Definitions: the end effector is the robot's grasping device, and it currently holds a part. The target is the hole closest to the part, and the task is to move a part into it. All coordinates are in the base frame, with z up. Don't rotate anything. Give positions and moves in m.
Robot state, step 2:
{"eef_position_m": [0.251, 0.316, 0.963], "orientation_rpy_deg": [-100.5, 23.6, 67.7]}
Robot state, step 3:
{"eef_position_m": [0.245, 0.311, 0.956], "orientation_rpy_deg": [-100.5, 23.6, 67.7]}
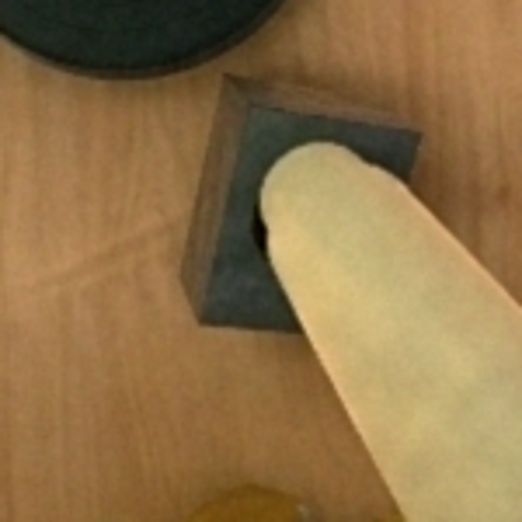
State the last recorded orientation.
[-100.5, 23.6, 67.7]

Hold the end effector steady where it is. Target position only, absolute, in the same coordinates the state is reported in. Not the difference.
[0.245, 0.311, 0.956]
